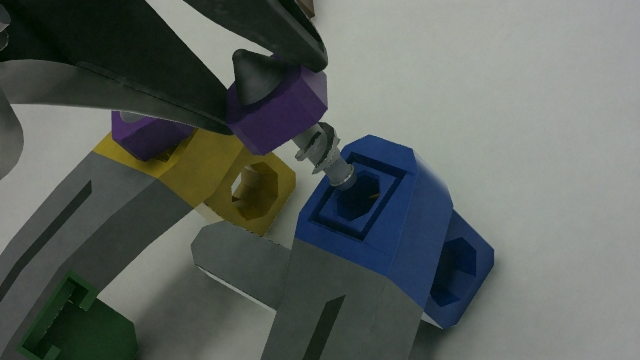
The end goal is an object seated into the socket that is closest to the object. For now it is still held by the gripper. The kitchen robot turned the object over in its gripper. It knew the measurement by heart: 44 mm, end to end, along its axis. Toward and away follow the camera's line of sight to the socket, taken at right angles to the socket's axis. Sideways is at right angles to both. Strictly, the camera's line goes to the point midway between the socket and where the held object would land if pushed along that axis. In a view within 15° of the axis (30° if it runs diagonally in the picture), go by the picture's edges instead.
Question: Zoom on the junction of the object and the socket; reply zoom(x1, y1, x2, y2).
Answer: zoom(250, 90, 420, 260)
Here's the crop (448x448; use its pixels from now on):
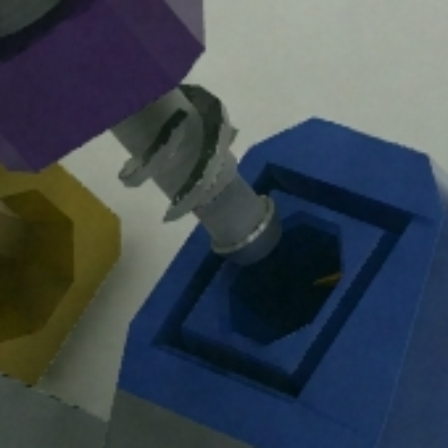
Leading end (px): [260, 245]
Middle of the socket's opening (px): [279, 279]
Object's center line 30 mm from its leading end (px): [61, 13]
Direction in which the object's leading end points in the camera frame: [0.58, 0.67, 0.46]
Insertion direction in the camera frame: [0.57, 0.52, 0.64]
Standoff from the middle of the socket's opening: 1.5 mm
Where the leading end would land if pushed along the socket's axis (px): [269, 253]
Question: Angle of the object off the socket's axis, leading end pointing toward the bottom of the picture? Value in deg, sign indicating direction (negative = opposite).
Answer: 6
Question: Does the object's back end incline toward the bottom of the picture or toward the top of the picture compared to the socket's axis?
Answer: Up
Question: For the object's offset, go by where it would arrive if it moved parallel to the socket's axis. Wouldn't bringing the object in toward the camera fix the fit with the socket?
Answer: Yes
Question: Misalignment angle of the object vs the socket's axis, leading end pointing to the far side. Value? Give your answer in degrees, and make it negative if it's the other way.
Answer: -13
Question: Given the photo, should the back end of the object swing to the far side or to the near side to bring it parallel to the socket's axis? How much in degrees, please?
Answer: Near side, 13°
